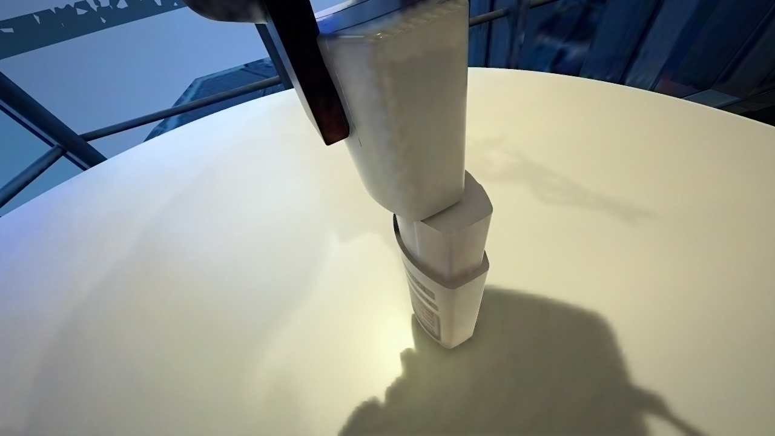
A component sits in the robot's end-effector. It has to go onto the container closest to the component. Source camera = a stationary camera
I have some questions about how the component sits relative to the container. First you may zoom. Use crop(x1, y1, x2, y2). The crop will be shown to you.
crop(290, 0, 640, 350)
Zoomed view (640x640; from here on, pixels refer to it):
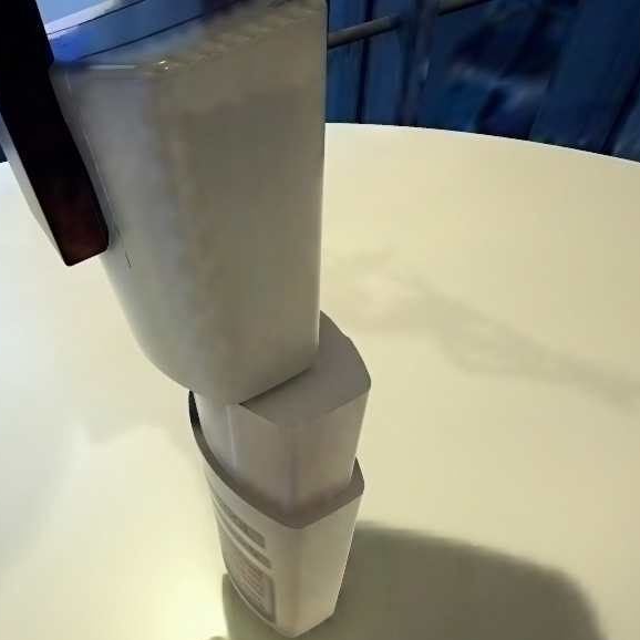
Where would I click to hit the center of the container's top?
(261, 338)
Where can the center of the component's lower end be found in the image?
(209, 313)
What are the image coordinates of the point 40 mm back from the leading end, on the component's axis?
(154, 58)
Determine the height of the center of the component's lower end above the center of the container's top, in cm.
0.19 cm
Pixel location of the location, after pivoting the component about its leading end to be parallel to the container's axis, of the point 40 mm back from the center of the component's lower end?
(169, 53)
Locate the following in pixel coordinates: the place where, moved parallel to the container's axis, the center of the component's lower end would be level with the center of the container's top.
(210, 321)
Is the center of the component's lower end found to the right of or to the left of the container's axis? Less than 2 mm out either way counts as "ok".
Left
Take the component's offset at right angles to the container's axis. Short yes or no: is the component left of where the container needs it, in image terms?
Yes
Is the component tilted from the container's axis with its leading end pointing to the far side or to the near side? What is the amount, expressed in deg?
Far side, 1°
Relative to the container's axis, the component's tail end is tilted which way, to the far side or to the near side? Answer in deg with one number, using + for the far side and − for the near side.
-1
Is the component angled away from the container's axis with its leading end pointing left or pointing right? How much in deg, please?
Right, 3°
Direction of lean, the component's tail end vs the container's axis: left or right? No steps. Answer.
Left
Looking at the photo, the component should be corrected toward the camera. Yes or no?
Yes
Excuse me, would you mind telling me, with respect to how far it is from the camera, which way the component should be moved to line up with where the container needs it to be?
Nearer the camera
